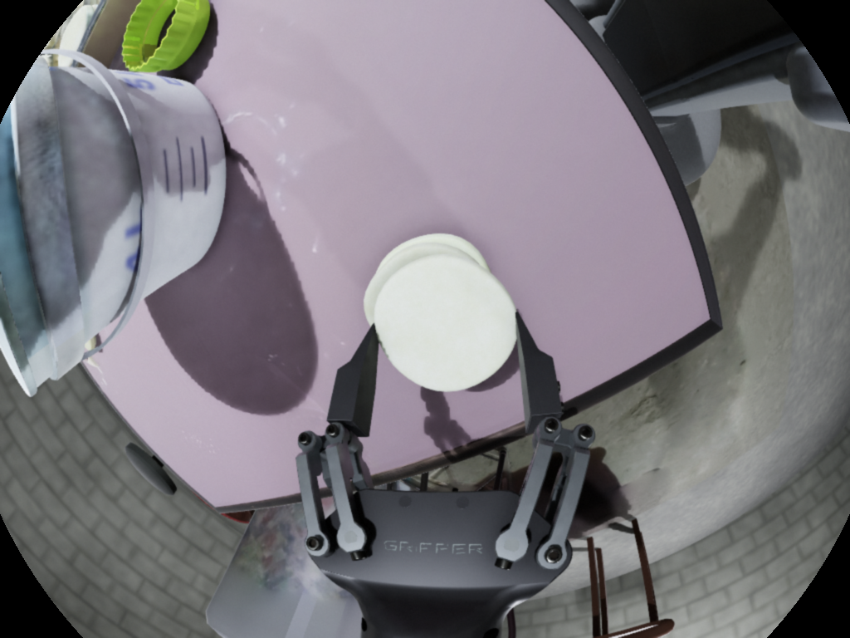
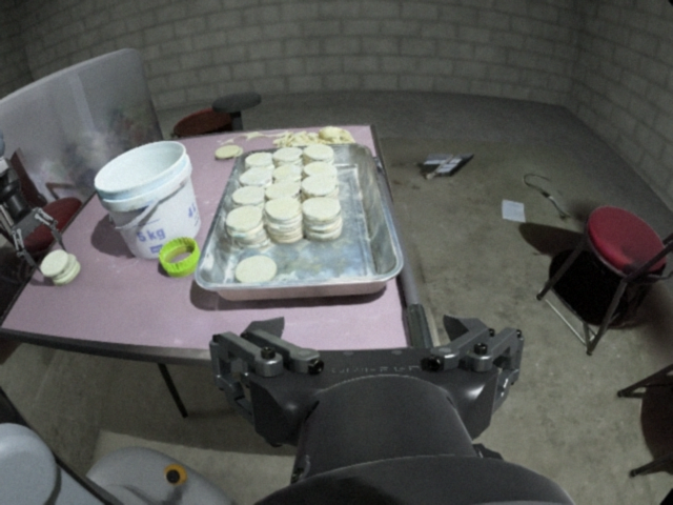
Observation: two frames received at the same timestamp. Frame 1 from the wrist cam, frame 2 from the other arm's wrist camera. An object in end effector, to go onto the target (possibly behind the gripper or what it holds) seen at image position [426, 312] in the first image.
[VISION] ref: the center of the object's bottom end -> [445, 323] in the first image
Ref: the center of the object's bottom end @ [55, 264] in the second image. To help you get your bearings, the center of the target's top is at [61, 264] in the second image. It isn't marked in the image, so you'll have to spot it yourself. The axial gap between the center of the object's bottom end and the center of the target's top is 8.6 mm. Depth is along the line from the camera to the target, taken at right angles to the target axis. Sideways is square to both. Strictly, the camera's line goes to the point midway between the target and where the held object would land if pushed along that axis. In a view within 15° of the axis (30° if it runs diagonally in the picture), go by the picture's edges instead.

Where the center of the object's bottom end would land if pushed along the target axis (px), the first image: [447, 316]
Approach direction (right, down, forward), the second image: [0.03, 0.74, 0.67]
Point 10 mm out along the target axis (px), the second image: [59, 261]
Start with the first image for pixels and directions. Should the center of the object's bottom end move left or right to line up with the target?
Left
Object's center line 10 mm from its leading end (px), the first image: [444, 330]
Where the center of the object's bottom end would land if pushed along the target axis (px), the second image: [57, 267]
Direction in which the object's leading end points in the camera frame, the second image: [-0.08, 0.67, 0.74]
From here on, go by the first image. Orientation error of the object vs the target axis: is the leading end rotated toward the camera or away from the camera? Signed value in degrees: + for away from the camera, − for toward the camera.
9
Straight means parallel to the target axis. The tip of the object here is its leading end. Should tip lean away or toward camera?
toward
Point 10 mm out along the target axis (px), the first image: [423, 321]
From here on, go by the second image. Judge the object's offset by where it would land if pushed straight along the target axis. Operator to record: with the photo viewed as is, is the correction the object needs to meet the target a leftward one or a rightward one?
Rightward
